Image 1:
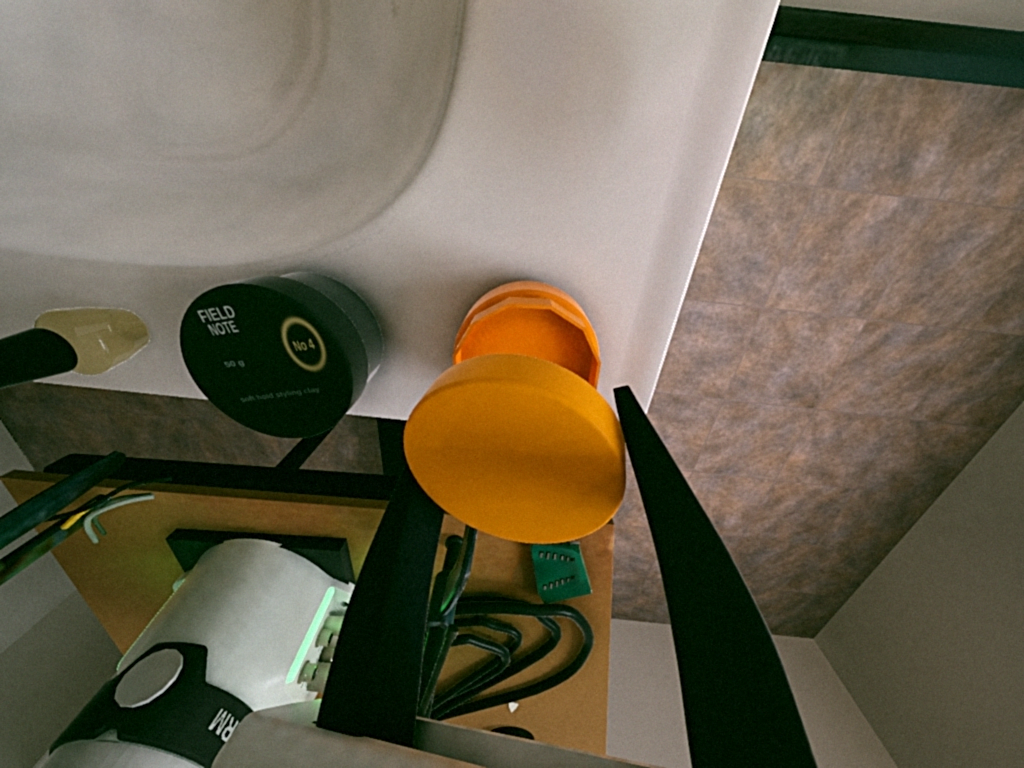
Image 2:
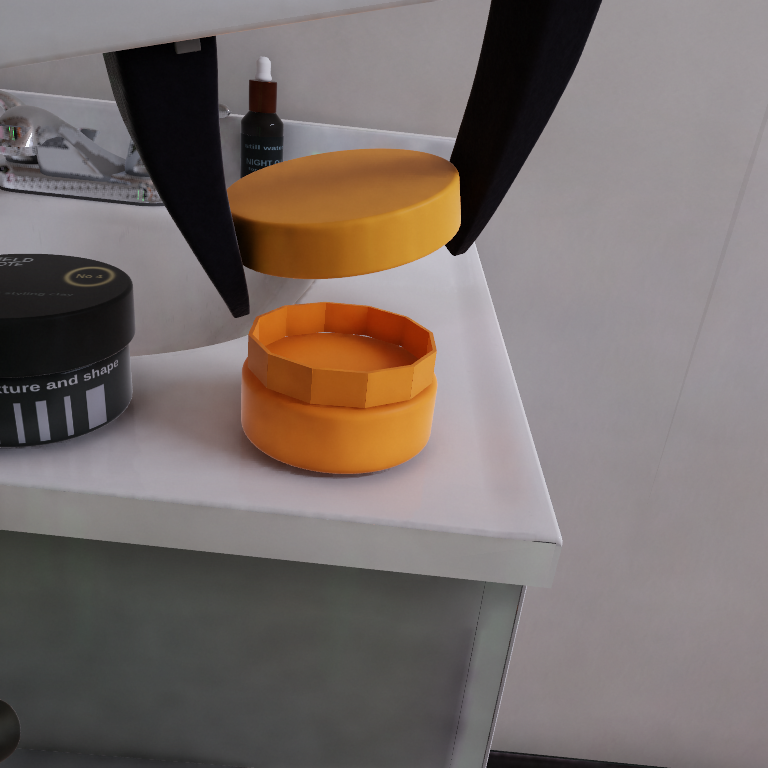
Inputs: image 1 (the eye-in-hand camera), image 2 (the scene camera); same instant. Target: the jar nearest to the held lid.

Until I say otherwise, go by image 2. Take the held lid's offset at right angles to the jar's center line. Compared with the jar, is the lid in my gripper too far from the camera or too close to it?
It's too close to the camera.

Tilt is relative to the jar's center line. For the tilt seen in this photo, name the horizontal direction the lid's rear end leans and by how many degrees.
Left, 11°

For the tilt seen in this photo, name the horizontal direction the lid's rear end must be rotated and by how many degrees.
Right, 11°

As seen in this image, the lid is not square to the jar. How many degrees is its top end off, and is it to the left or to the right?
11 degrees, to the left

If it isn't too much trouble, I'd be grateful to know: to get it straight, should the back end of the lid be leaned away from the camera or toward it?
Away

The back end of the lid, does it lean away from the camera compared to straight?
No

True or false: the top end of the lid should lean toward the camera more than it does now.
False

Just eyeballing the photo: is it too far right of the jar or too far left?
It's too far left.
